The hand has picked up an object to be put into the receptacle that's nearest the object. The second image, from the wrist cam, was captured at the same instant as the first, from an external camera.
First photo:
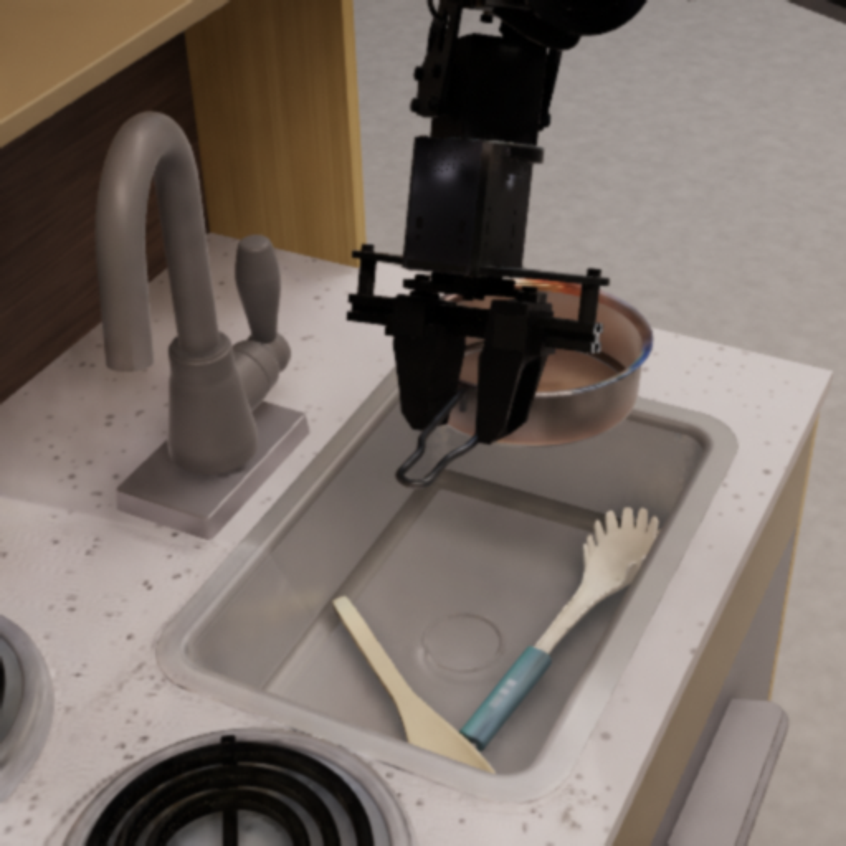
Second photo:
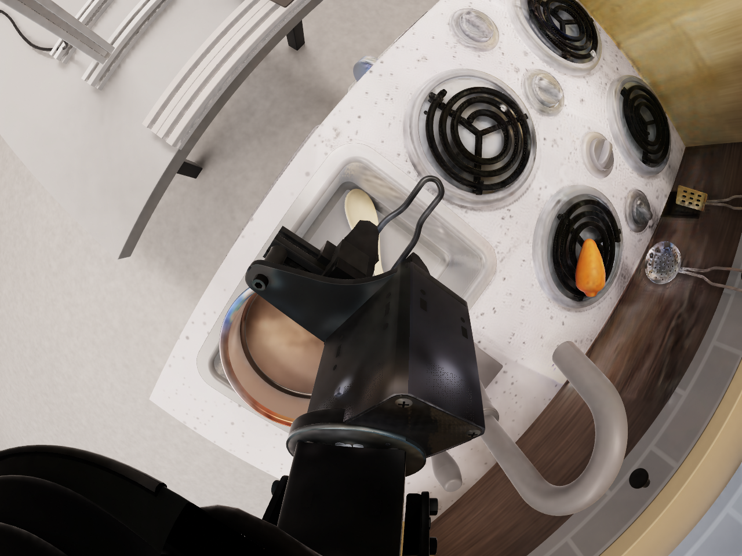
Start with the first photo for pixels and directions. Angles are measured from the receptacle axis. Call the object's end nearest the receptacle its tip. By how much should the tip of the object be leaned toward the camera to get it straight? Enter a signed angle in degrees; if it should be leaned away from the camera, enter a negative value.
-5°
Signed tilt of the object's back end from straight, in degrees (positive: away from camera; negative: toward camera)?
+5°
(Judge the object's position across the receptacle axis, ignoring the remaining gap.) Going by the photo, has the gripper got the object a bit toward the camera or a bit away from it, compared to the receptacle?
A bit toward the camera, 11 mm.
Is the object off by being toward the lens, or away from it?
Toward the lens, 11 mm.
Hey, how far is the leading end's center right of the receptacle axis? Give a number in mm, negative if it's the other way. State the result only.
27
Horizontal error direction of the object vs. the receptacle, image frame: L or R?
R
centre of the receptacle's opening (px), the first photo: (466, 534)
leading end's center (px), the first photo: (529, 394)
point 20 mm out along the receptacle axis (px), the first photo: (465, 501)
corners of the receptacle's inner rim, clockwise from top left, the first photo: (425, 356), (717, 431), (524, 786), (168, 655)
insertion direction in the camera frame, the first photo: [0.03, 0.80, 0.60]
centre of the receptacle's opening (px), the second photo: (344, 319)
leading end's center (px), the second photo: (311, 337)
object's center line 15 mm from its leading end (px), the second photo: (309, 348)
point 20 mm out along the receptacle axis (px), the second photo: (345, 326)
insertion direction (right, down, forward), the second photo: [-0.12, -0.18, 0.98]
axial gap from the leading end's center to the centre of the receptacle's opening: 87 mm
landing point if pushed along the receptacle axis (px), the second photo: (316, 302)
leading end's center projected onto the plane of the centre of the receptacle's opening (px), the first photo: (526, 550)
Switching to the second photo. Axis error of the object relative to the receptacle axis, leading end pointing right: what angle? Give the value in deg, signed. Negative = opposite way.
1
